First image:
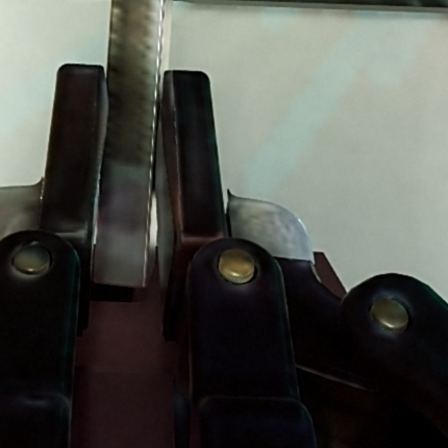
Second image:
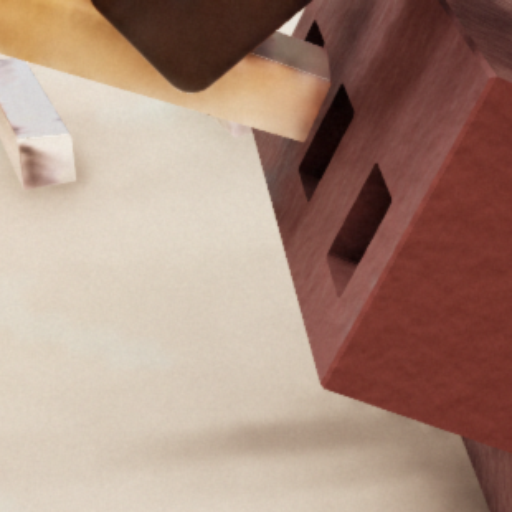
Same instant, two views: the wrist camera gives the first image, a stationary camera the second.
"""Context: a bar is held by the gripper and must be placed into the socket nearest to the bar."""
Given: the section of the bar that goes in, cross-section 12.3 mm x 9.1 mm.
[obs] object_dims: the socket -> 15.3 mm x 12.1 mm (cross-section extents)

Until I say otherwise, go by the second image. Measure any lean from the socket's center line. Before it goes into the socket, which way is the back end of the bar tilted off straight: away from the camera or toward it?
The back end is tilted 2° away from the camera.
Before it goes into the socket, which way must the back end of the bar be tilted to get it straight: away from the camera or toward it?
The back end must be tilted 2° toward the camera.
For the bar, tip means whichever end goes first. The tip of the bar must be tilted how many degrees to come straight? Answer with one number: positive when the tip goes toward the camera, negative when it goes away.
-2°
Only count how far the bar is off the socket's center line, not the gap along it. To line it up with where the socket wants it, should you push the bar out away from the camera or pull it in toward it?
Pull in
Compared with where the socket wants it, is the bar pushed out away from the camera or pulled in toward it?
Pushed out
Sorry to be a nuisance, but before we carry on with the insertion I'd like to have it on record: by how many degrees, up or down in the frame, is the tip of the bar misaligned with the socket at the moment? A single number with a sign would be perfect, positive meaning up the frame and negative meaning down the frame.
+5°
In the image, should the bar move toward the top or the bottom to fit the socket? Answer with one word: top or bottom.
bottom
